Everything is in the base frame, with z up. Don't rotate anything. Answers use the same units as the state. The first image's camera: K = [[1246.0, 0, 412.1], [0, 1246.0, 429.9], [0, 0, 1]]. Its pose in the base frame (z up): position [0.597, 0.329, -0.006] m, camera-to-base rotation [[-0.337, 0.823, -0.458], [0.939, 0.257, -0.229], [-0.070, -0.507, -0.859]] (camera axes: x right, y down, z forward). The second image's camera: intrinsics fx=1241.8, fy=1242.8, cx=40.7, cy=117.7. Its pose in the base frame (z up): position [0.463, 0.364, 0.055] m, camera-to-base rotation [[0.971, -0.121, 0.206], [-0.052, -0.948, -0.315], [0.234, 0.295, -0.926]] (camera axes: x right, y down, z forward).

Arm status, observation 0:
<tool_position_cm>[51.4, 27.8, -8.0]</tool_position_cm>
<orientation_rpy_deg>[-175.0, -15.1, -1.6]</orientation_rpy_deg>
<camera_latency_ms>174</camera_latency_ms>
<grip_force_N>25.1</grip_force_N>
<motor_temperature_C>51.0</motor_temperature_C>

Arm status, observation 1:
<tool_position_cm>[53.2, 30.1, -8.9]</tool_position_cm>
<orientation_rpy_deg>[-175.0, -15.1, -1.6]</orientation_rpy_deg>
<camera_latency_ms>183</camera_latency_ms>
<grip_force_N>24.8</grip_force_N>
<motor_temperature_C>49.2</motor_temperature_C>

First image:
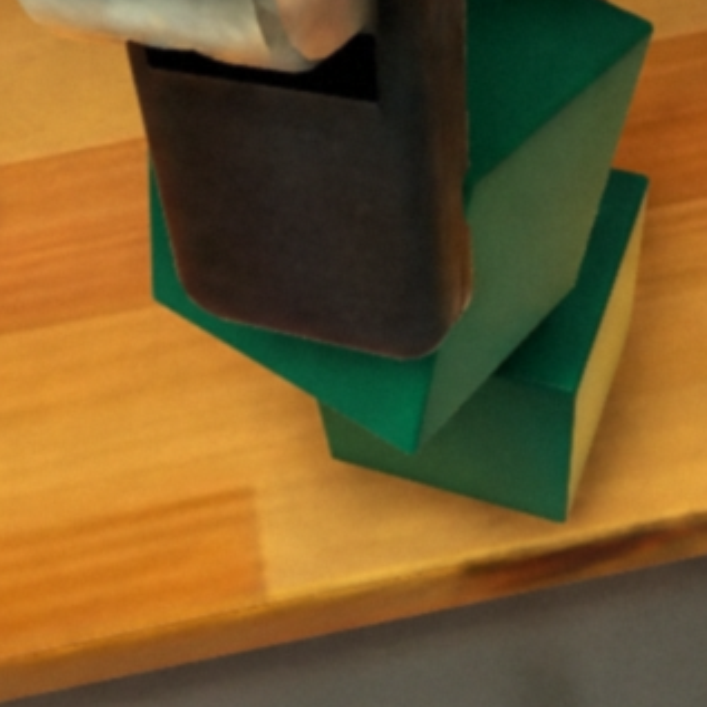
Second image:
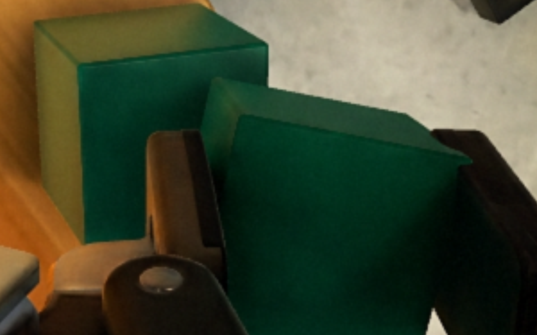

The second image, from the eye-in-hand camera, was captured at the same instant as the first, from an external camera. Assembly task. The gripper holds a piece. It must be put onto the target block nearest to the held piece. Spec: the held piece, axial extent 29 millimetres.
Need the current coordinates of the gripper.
[53.2, 30.1, -8.9]
